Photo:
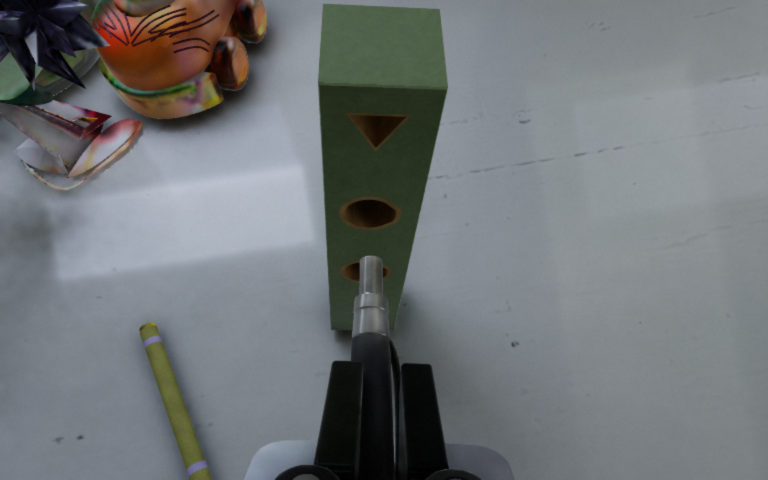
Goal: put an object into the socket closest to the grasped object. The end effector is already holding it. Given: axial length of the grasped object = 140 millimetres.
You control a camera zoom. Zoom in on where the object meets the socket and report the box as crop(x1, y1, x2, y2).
crop(240, 150, 550, 460)
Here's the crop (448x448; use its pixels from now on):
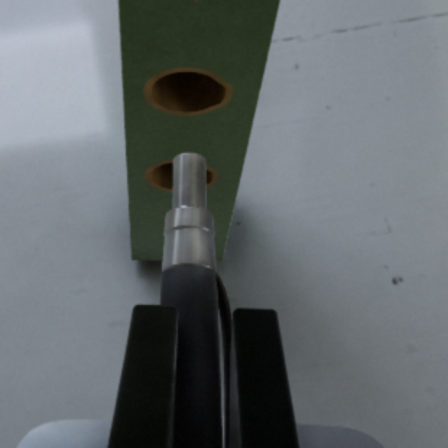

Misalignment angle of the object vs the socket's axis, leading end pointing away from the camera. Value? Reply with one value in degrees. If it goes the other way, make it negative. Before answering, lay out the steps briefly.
If it were straight, the object would be seen about 62° from end-on
It's seen about 65° from end-on
Its tail end leans 65 - 62 = 3° away from the camera, so its leading end points toward the camera
So: -3

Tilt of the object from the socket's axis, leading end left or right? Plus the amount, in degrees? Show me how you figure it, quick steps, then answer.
Leading end at [189, 158]
30 mm back along its center line: [188, 318]
If it were straight, that would be at [190, 315]
The difference has a component of 1.3 px left
At about 5.92 px/mm, that's 1.3 / 5.92 = 0.2 mm
Its tail end leans asin(0.2 / 30) = 0° that way
So: 0 degrees

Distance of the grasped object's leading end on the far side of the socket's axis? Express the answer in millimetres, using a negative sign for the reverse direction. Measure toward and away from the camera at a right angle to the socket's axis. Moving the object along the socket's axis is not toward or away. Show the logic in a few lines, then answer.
Leading end at [189, 158], socket at [188, 92]
Gap along the axis ≈ 21.9 mm
Pushed straight in, it lands at [189, 63]
Its miss has a component of 29.4 px toward the camera
Scale that way ≈ 2.72 px/mm
Offset = 29.4 / 2.72 = 10.8 mm
So: -10.8

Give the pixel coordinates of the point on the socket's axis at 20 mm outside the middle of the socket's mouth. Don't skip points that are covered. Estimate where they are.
[189, 176]

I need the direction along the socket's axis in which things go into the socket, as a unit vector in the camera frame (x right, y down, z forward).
[-0.02, -0.86, 0.51]

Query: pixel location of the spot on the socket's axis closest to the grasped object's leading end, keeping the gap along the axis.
[189, 184]

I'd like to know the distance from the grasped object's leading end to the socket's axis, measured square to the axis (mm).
10.8 mm
